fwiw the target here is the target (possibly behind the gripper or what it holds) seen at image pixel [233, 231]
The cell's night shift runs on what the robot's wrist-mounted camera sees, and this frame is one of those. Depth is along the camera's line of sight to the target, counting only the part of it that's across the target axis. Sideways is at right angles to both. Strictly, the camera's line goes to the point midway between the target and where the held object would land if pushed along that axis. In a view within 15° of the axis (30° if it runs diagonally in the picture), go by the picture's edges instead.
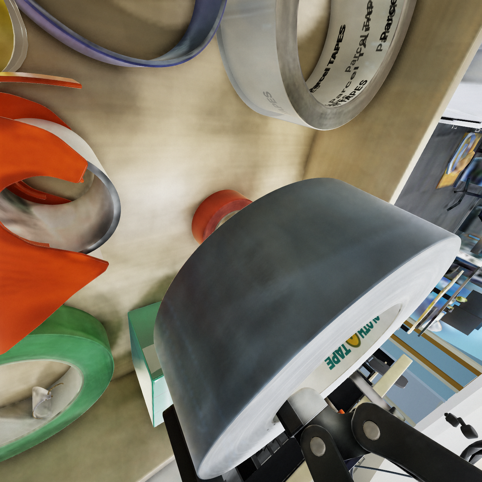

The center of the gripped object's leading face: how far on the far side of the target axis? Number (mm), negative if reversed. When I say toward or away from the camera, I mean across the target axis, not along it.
-4

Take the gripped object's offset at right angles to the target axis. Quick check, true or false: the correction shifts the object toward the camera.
False

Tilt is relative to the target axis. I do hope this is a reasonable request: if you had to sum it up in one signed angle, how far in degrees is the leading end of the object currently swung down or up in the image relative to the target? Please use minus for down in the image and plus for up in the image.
+4°

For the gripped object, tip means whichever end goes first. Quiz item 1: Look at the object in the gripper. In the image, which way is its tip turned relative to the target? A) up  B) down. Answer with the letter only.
A
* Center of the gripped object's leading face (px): (275, 291)
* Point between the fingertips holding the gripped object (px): (213, 379)
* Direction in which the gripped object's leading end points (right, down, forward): [-0.52, -0.56, 0.65]
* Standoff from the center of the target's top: 62 mm
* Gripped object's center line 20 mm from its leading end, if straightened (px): (300, 315)
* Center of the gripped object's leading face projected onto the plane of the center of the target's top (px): (221, 238)
